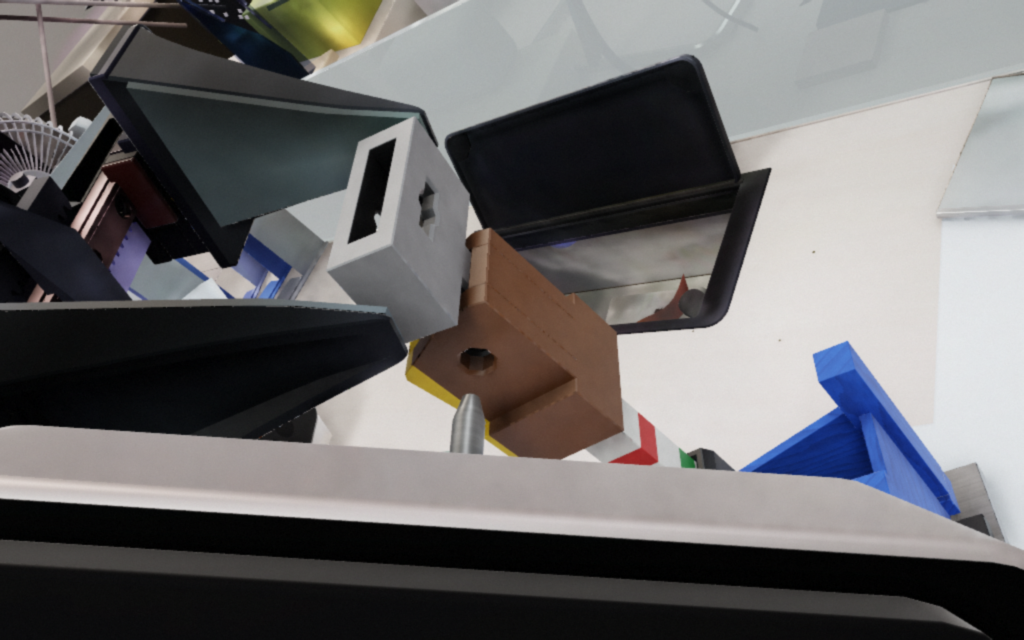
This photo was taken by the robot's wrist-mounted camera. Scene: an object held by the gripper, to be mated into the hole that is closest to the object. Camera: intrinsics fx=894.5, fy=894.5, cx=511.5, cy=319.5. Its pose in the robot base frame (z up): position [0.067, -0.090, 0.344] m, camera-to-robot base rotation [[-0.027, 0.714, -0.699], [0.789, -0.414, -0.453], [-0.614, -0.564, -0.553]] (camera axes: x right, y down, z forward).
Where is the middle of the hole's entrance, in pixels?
[476, 361]
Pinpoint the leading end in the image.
[471, 396]
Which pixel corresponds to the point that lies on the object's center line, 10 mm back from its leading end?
[467, 439]
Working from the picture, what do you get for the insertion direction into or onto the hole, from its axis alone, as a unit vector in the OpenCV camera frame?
[0.02, -0.72, 0.70]
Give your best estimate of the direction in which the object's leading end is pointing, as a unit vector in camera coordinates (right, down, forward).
[0.05, -0.83, 0.55]
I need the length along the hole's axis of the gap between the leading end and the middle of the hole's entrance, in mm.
10.1
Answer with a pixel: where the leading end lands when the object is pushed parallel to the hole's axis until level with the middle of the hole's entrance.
[473, 361]
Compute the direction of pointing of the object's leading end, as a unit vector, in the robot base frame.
[-0.98, 0.13, 0.14]
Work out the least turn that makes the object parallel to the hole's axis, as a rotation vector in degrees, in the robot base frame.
[0, -8, 8]
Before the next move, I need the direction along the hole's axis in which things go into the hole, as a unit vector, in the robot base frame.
[-1.00, 0.00, 0.00]
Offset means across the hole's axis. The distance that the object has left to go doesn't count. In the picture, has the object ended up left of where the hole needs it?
Yes
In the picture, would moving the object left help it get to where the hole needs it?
No
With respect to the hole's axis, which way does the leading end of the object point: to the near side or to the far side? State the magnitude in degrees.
11 deg to the near side
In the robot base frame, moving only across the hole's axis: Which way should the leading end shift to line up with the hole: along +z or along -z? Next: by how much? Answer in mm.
0.4 mm -z
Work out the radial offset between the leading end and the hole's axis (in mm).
0.7
